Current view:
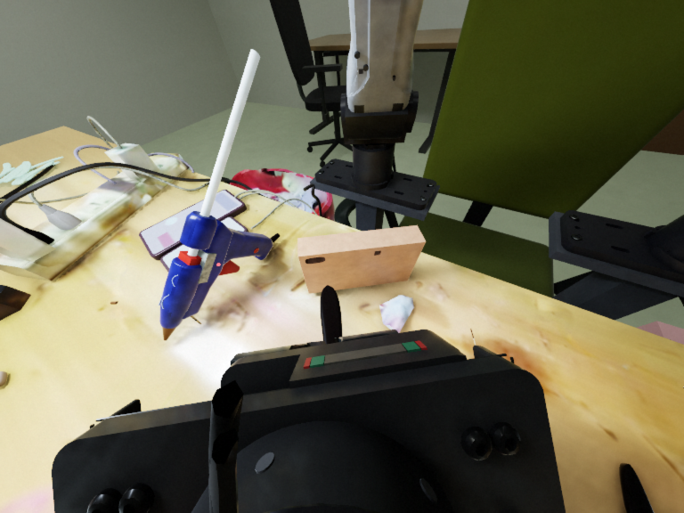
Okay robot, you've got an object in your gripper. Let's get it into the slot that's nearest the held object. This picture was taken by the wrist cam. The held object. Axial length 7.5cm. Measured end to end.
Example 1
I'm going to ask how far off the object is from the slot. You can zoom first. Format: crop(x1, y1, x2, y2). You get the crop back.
crop(260, 210, 390, 340)
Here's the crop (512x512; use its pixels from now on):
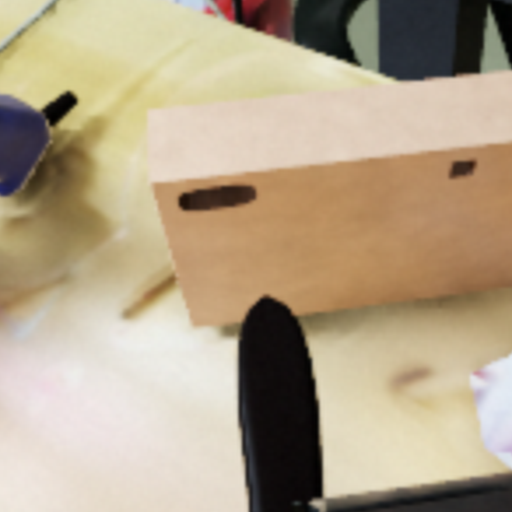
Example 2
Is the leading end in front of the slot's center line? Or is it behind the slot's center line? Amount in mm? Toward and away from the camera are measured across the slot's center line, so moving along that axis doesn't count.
2 mm behind
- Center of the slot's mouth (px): (217, 198)
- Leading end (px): (267, 301)
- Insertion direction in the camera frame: [-0.14, -0.77, 0.62]
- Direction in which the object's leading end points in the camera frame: [-0.12, -0.80, 0.59]
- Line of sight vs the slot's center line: 52°
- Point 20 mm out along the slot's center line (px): (223, 270)
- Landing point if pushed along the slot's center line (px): (255, 198)
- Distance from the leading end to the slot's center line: 9 mm
